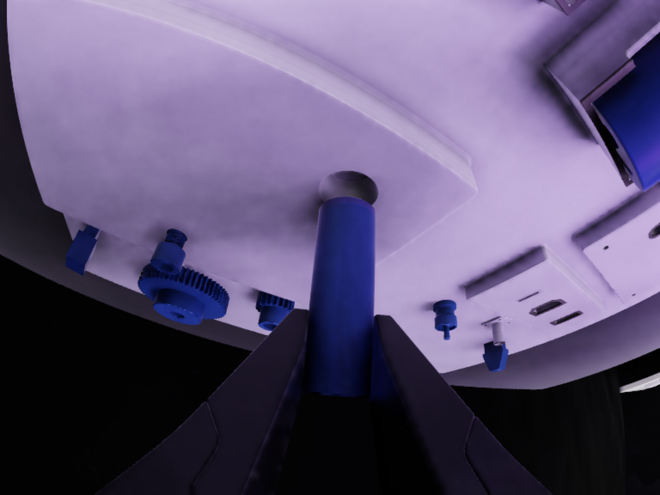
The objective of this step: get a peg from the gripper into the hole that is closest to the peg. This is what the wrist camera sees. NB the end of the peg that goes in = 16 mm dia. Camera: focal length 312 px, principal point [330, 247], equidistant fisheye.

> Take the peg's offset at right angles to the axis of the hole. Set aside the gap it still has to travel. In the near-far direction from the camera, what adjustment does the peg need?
Move it nearer the camera.
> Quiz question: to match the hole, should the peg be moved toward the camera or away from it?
Toward it
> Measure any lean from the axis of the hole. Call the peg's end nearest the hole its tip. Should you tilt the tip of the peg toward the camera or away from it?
away
